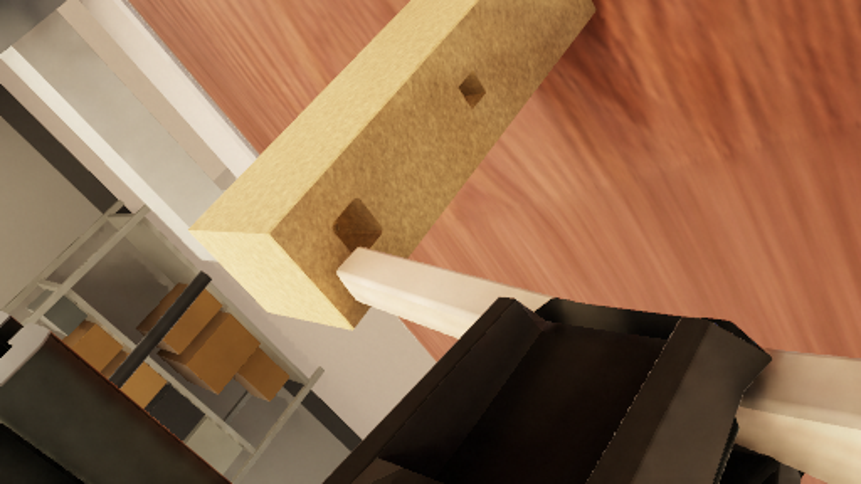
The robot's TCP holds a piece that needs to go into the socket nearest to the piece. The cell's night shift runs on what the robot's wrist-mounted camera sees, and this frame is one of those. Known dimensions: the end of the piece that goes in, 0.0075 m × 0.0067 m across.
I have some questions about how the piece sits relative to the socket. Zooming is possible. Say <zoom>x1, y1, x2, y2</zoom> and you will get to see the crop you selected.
<zoom>280, 200, 520, 440</zoom>
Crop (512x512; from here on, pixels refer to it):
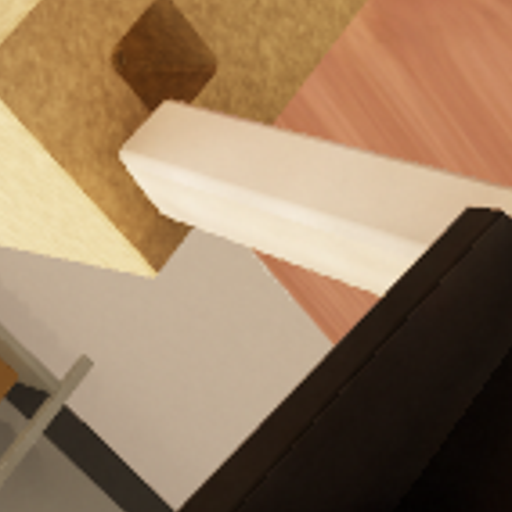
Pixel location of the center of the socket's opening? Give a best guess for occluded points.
(165,61)
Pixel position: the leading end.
(164,156)
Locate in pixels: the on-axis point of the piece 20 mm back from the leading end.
(326,211)
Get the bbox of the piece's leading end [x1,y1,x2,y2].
[109, 92, 216, 218]
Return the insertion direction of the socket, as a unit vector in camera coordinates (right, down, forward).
[-0.66, -0.03, 0.75]
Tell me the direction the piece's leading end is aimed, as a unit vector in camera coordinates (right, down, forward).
[-0.62, -0.15, 0.77]
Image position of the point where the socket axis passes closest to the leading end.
(181,61)
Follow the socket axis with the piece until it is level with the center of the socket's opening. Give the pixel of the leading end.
(148,154)
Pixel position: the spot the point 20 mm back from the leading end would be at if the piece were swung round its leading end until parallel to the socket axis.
(338,175)
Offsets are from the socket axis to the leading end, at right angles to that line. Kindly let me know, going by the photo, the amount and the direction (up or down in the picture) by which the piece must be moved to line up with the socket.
Up, 7.4 mm
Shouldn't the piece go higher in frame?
Yes
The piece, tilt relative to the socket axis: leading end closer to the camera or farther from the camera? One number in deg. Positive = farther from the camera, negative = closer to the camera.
+2
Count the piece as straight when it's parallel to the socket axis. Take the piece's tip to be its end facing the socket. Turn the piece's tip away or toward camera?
toward
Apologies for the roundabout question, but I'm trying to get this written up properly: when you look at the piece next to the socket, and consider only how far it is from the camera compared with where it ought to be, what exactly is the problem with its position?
It's too close to the camera
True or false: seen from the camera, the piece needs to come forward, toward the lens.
False
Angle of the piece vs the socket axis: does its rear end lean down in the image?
yes
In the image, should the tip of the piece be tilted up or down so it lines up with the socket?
down
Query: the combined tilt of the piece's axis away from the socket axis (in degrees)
7°
